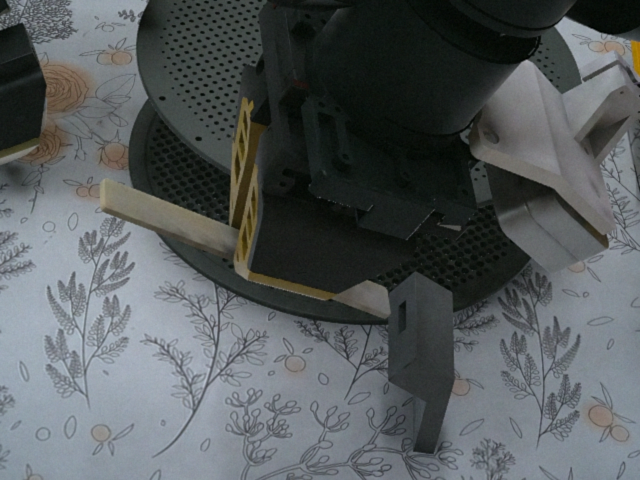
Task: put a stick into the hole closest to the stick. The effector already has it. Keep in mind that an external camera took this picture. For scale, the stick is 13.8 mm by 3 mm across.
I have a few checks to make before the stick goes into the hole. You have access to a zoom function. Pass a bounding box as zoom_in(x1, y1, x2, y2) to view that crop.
zoom_in(350, 270, 450, 370)
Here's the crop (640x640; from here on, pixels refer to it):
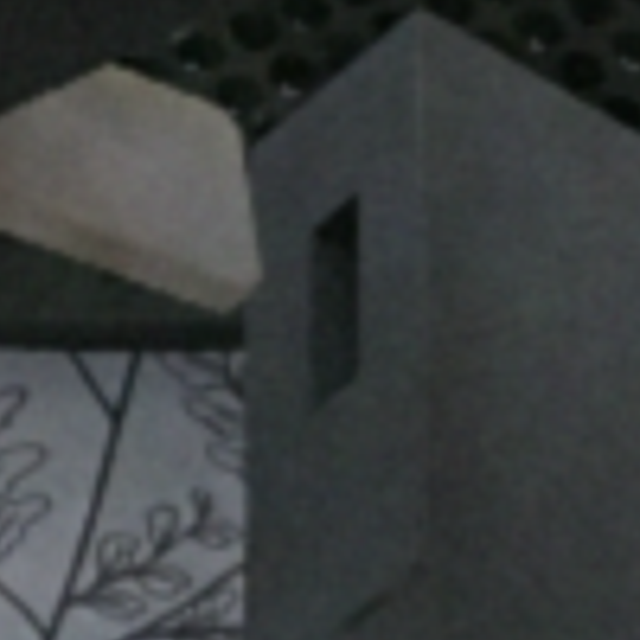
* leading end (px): (238, 216)
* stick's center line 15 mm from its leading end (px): (49, 143)

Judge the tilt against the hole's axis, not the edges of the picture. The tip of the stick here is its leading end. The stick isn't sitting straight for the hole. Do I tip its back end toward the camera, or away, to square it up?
Away

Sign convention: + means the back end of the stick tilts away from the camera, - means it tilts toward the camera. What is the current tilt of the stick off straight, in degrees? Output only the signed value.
-9

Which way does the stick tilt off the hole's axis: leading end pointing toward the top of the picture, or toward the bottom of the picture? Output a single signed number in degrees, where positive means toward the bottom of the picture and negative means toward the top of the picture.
-7

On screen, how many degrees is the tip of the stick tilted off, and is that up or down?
7°, up
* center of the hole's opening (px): (335, 302)

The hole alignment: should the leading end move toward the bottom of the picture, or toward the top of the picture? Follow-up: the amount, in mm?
down, 1.6 mm

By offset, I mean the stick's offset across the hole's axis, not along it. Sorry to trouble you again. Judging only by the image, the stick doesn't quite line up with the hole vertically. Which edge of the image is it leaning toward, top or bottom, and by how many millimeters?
Top, 1.6 mm

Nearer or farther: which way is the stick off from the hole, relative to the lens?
Nearer

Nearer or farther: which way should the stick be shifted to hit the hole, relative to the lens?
Farther

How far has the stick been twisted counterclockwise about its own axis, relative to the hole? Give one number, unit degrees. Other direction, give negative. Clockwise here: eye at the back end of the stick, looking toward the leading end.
-2

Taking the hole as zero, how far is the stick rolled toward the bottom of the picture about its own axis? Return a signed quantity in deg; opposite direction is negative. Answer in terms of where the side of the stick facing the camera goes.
2
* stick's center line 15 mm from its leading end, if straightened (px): (45, 106)
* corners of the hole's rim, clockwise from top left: (310, 230), (360, 189), (360, 375), (309, 416)
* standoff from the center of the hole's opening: 9.9 mm
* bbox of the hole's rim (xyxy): [309, 189, 360, 416]
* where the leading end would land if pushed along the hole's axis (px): (363, 287)
